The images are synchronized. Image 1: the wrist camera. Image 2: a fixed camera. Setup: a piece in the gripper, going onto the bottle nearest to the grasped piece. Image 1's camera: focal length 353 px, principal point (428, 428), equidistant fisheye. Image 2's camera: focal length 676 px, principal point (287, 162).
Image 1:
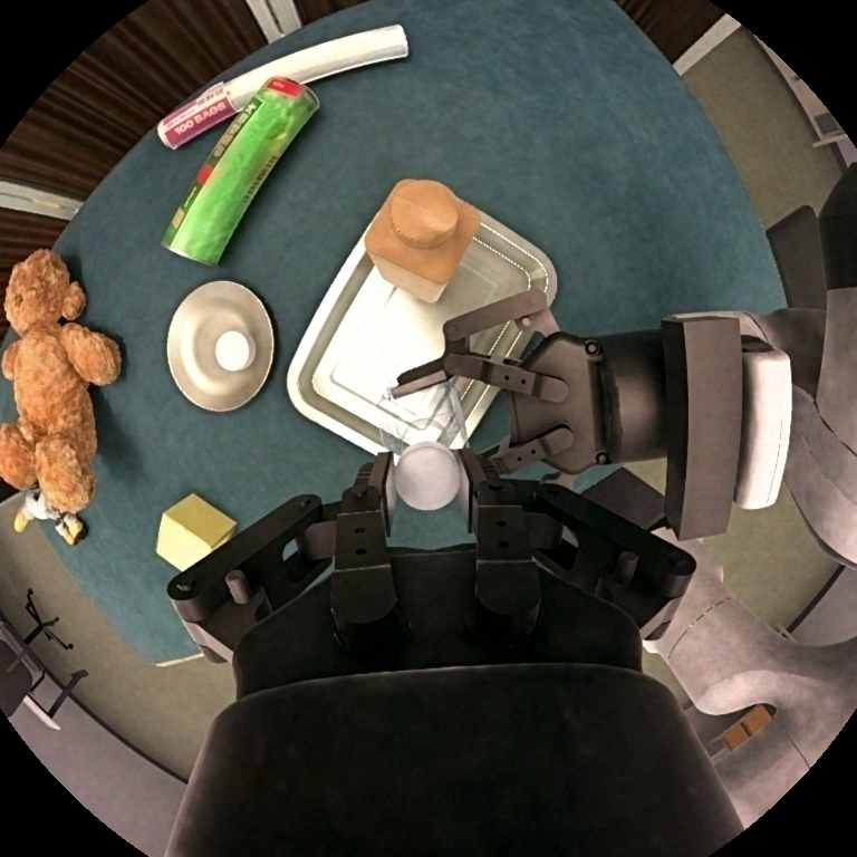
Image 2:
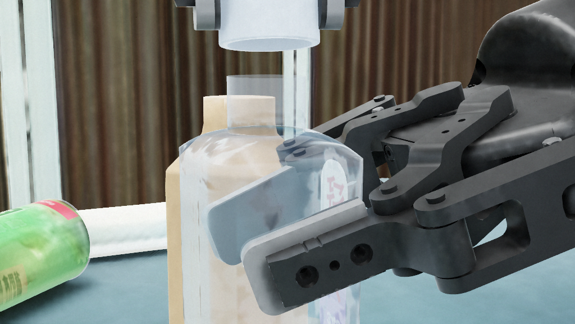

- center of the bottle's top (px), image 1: (424, 438)
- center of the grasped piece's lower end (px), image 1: (426, 471)
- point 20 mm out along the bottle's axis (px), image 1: (425, 450)
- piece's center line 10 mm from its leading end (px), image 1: (427, 476)
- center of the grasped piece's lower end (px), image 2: (269, 44)
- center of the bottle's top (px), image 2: (266, 129)
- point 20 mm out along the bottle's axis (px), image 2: (265, 64)
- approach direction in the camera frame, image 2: [0.00, 0.99, 0.17]
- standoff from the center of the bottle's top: 26 mm
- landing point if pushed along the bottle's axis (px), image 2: (269, 133)
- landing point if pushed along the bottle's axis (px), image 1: (425, 453)
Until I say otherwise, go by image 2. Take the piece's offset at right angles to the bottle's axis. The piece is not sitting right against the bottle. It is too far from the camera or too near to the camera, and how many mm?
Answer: Too near to the camera, by 8 mm.
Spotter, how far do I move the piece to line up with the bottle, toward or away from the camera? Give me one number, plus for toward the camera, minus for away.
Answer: -8 mm
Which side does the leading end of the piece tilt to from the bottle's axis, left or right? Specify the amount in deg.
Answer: 1 degree right
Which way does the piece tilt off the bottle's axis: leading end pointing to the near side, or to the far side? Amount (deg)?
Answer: 8 degrees to the near side
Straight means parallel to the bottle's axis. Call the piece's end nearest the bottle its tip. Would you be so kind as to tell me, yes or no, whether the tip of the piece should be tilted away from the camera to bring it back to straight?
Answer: Yes
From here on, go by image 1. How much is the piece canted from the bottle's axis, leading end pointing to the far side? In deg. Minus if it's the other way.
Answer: 8
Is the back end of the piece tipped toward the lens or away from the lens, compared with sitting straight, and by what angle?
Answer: Toward the lens, 8°
